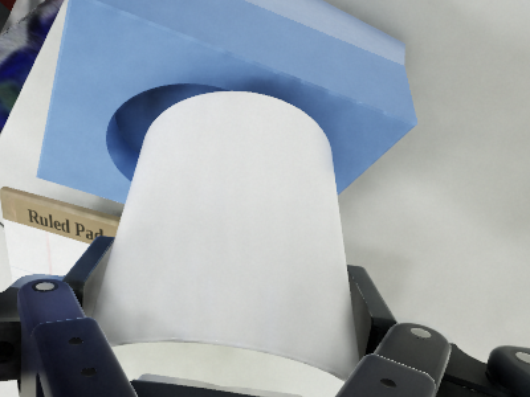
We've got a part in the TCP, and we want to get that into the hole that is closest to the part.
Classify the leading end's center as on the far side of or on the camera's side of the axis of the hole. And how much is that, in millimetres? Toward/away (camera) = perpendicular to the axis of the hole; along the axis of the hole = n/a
camera's side, 10 mm

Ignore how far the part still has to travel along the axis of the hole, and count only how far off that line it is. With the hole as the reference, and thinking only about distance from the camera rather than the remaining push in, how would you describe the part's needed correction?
Further from the camera

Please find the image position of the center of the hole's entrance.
(195, 153)

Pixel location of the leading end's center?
(234, 160)

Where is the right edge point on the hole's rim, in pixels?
(285, 162)

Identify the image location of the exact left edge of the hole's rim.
(106, 144)

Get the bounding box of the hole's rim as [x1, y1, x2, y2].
[106, 83, 287, 206]

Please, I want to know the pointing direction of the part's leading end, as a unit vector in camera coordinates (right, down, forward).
[0.13, -0.80, 0.59]

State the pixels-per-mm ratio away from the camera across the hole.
1.7

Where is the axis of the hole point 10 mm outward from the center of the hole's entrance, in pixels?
(192, 173)

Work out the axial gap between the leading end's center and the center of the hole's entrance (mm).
10 mm

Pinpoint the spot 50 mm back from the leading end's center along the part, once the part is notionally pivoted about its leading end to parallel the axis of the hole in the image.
(225, 289)

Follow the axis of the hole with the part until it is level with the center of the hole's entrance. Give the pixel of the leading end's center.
(236, 139)

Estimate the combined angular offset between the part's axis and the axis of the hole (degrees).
1°
